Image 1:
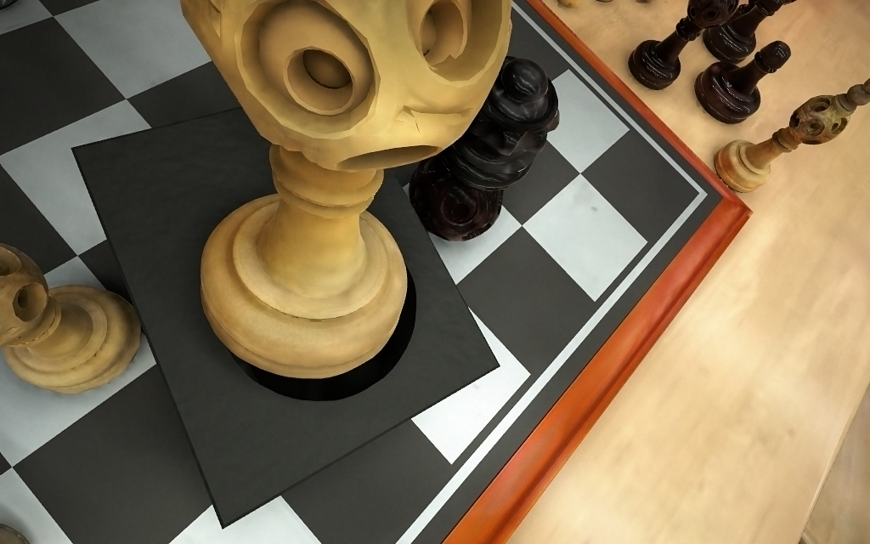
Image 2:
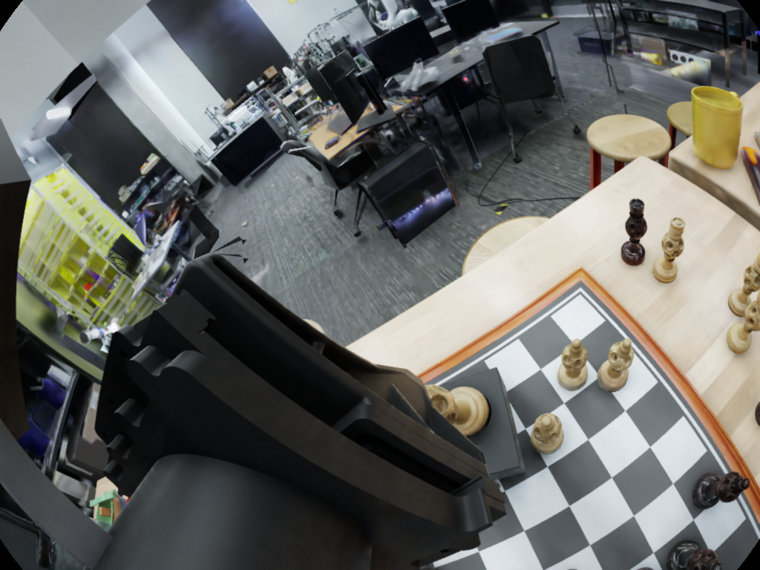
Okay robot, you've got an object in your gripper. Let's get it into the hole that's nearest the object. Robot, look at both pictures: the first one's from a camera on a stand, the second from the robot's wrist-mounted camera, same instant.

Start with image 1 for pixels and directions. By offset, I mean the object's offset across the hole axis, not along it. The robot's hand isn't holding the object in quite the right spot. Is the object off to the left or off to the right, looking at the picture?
It's off to the left.
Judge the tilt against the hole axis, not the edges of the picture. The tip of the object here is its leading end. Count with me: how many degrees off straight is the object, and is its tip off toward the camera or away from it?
16 degrees, toward the camera.
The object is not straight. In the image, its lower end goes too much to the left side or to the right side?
left
